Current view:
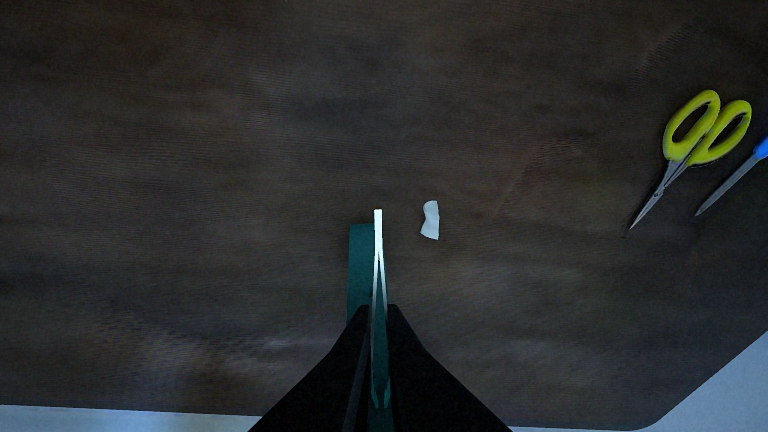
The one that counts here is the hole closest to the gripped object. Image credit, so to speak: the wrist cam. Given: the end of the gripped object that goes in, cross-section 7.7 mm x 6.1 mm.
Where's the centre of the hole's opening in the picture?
[373, 388]

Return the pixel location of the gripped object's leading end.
[381, 404]

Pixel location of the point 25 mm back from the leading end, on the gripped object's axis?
[380, 357]

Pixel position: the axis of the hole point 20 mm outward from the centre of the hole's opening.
[372, 360]

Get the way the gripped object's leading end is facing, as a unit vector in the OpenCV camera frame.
[0.01, 0.91, 0.42]

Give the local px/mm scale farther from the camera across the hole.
2.3

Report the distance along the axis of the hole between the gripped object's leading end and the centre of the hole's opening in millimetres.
7.5 mm

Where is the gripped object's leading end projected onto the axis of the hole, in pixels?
[372, 378]

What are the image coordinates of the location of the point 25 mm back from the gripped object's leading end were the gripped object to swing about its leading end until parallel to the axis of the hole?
[381, 366]

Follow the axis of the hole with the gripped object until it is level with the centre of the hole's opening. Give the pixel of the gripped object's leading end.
[381, 414]

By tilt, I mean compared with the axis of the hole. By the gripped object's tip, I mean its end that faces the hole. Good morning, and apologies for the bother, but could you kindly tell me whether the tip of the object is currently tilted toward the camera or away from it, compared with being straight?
Toward

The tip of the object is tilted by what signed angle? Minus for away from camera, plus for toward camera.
+8°

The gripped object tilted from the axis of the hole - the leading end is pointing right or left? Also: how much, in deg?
0°

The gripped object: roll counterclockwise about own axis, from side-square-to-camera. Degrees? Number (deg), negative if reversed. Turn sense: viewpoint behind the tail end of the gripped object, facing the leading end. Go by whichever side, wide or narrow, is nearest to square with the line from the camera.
1

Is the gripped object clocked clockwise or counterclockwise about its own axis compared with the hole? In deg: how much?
2° clockwise

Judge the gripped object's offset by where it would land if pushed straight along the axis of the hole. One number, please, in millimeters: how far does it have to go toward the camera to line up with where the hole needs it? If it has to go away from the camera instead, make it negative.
-10.5 mm

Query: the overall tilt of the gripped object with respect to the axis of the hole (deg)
8
